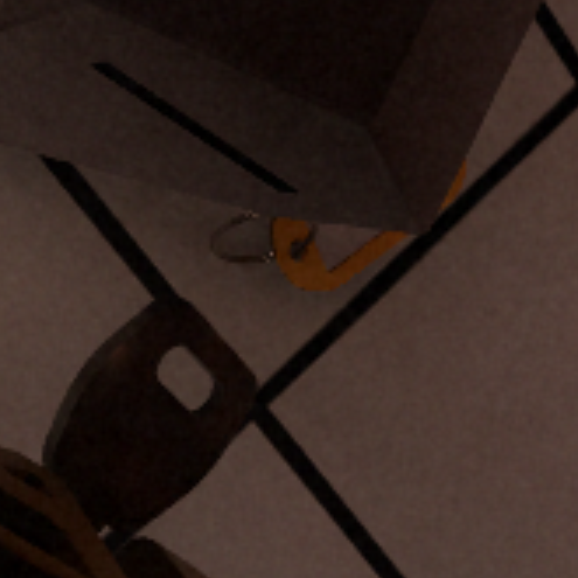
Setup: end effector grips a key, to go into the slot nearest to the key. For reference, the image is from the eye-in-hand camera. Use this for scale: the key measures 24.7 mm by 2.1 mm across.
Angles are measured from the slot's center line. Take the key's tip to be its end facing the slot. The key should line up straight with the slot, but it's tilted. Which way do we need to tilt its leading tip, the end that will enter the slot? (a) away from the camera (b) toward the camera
b
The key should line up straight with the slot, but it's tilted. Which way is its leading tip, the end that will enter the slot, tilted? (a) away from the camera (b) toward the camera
a
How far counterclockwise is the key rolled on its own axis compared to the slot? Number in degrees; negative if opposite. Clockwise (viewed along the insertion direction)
-17
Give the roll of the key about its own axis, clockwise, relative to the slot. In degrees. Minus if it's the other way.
17
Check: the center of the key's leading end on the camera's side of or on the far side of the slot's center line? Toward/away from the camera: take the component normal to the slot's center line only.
Far side
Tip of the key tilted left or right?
Right
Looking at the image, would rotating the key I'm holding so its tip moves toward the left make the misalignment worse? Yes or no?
No
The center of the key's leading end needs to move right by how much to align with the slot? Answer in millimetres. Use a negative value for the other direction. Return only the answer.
-12
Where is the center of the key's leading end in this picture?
(220, 337)
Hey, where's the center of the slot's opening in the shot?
(198, 131)
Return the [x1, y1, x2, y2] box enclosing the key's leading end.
[169, 283, 266, 385]
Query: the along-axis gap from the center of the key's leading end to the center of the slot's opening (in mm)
17
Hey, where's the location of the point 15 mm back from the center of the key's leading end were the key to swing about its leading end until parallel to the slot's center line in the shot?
(157, 463)
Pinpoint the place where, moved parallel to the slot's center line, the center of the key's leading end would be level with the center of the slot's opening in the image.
(292, 193)
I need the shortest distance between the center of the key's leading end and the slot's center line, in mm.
14
